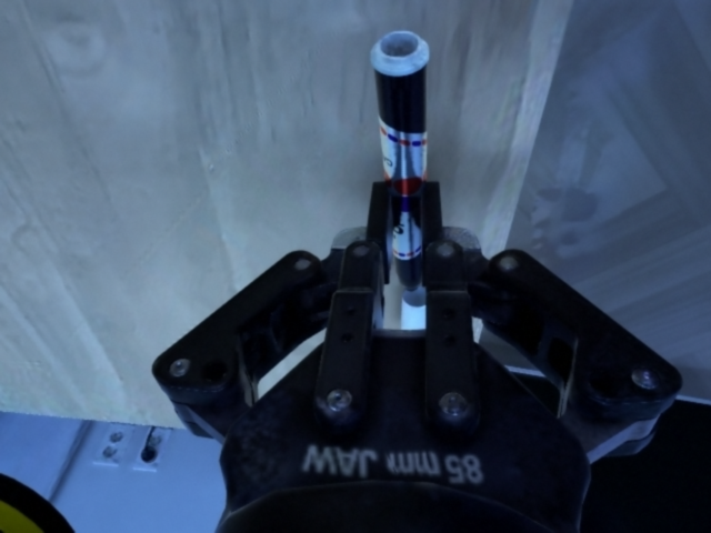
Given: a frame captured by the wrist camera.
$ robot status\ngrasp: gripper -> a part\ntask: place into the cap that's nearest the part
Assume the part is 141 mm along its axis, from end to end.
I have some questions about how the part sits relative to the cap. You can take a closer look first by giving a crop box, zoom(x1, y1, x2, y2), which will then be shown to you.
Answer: zoom(340, 210, 460, 330)
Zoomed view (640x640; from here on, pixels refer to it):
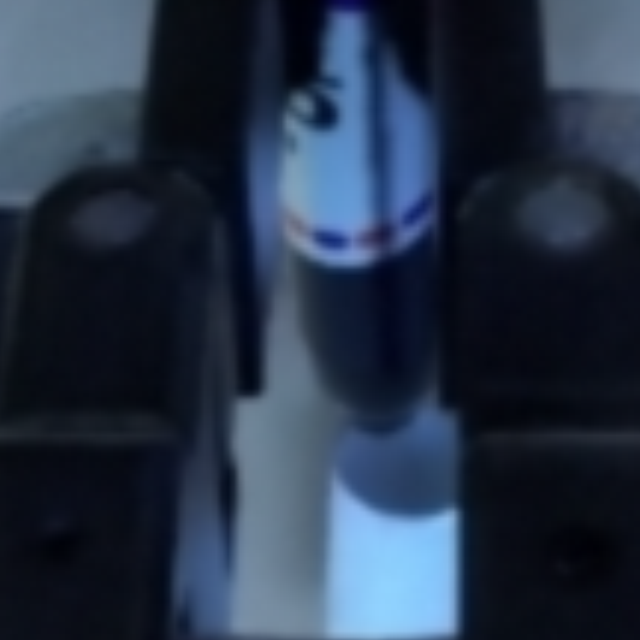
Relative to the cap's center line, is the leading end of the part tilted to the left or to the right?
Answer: right
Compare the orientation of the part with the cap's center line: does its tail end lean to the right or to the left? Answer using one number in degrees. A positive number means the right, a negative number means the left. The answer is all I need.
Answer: -3
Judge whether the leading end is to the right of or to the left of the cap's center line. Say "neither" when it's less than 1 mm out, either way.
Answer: left
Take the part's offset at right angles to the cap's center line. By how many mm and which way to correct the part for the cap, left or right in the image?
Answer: 3 mm right
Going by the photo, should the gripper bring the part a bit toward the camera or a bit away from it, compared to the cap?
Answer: A bit toward the camera, 2 mm.
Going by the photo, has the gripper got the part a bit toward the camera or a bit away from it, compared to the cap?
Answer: A bit away from the camera, 2 mm.
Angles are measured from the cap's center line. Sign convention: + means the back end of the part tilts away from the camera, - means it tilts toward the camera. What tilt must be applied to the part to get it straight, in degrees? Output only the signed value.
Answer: +14
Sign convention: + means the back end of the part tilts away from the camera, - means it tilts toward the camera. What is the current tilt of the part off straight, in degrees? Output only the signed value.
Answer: -14
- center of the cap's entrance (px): (408,461)
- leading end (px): (380,429)
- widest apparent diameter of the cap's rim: 148 px
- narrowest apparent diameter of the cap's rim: 109 px
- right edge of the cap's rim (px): (482,468)
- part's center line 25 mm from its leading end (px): (374,292)
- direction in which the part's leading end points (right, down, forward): [0.12, 0.52, 0.85]
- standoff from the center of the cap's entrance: 2 mm
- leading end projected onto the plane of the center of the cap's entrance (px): (380,441)
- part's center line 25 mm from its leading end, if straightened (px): (394,240)
